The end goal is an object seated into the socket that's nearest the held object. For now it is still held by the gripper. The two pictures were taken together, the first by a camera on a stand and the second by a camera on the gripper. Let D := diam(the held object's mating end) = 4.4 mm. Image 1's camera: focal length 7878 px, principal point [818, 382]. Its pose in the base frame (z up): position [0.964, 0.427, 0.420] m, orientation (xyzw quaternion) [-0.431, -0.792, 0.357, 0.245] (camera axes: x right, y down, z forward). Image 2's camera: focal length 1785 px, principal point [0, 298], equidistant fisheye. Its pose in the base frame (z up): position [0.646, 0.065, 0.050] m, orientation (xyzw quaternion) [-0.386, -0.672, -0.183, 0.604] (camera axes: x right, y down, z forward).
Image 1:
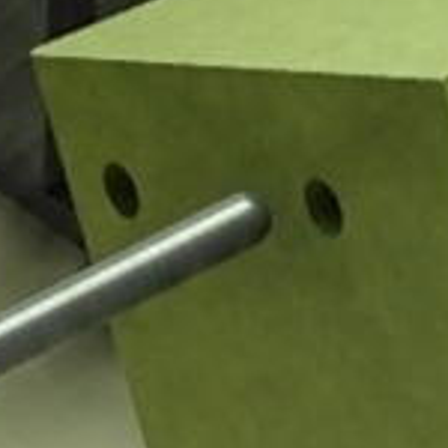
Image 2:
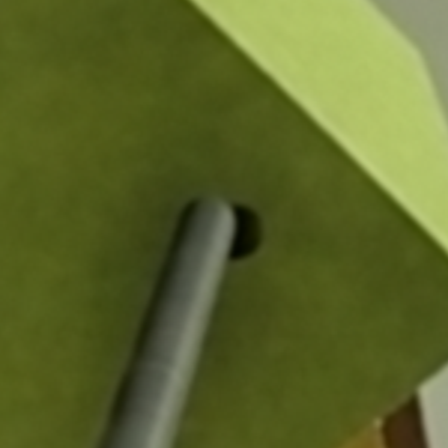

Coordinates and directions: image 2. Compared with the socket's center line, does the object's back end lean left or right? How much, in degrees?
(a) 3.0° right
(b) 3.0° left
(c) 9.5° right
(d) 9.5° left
d

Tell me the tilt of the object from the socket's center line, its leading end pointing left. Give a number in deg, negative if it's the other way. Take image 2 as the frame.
-9.5

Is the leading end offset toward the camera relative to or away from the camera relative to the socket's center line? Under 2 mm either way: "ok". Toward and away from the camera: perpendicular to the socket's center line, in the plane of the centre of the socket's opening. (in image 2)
Toward
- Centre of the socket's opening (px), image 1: [323, 207]
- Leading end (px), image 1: [267, 209]
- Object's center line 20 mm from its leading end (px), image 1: [52, 318]
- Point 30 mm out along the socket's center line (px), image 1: [11, 342]
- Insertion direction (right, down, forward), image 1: [0.76, -0.36, 0.54]
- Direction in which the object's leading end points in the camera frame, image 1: [0.81, -0.43, 0.40]
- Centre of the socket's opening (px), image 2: [234, 232]
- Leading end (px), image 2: [210, 213]
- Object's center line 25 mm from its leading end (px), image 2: [159, 368]
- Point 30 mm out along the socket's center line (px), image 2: [253, 439]
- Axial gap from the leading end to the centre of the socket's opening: 2.7 mm
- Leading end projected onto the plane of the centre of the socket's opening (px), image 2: [208, 197]
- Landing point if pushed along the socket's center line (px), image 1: [295, 197]
